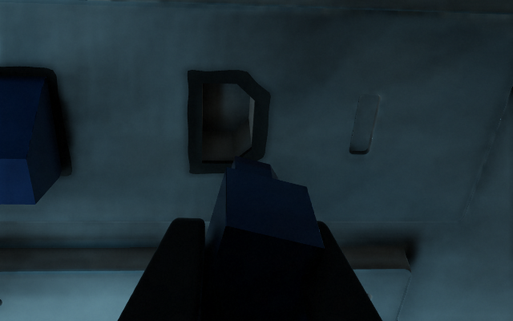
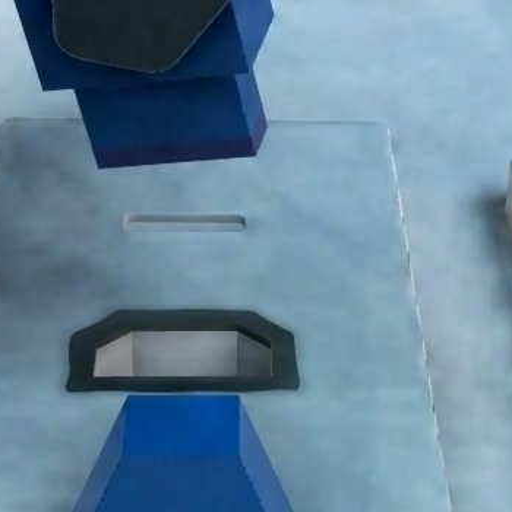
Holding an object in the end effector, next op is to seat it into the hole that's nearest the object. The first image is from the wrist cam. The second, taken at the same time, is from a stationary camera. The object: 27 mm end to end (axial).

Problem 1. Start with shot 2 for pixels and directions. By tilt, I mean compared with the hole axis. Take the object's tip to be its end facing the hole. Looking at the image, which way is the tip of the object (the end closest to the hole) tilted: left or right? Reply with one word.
right
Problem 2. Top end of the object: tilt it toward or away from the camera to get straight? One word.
away
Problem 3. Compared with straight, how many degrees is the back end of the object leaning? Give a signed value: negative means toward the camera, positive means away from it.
-2°
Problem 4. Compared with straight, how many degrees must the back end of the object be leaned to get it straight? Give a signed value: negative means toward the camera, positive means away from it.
+2°
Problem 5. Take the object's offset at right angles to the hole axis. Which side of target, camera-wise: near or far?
Far.
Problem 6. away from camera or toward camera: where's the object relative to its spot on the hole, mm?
away from camera, 2.1 mm
